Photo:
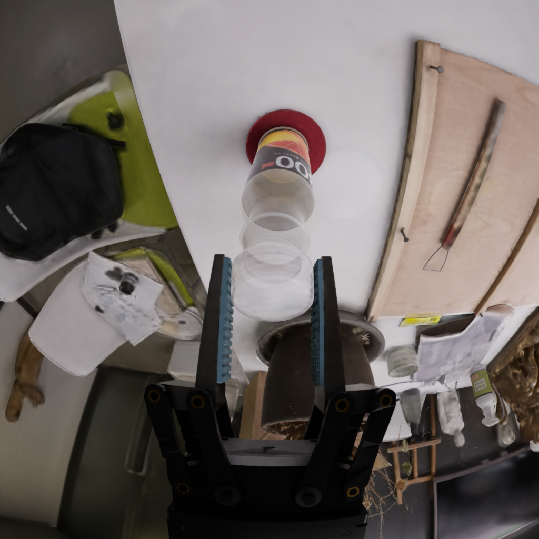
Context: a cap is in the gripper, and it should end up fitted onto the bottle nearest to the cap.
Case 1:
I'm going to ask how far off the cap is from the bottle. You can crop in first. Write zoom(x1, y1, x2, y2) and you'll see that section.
zoom(220, 190, 360, 330)
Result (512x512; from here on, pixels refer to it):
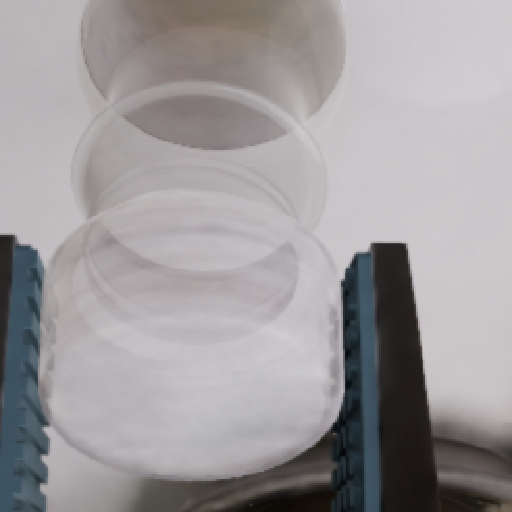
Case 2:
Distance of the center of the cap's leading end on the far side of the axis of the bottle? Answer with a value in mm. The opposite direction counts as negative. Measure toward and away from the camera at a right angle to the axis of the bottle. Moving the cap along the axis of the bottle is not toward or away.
-2
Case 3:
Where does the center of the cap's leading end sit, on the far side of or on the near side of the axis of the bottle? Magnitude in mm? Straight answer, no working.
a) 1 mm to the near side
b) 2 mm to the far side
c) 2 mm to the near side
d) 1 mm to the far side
c
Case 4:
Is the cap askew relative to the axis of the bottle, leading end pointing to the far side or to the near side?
Near side
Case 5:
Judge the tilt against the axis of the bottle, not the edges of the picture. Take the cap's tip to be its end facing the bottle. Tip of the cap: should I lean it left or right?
Right.
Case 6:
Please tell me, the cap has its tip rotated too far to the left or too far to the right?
Too far to the left.
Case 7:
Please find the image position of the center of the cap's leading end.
[191, 292]
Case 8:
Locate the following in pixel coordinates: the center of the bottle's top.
[191, 258]
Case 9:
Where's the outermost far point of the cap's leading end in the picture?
[182, 377]
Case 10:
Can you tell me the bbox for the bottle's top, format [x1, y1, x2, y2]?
[83, 171, 303, 332]
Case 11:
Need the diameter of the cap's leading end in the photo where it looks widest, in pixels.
297 px
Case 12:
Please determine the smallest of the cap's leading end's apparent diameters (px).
192 px
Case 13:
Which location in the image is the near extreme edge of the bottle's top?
[200, 170]
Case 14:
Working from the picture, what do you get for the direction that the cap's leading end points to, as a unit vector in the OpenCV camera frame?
[0.01, -0.76, 0.64]
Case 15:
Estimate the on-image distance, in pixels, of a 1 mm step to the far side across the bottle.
4.8
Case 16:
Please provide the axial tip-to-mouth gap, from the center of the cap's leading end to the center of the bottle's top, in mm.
9 mm
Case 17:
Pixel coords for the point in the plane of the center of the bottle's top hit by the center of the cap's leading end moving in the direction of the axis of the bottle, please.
[195, 250]
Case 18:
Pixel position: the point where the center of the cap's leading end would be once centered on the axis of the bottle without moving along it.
[187, 300]
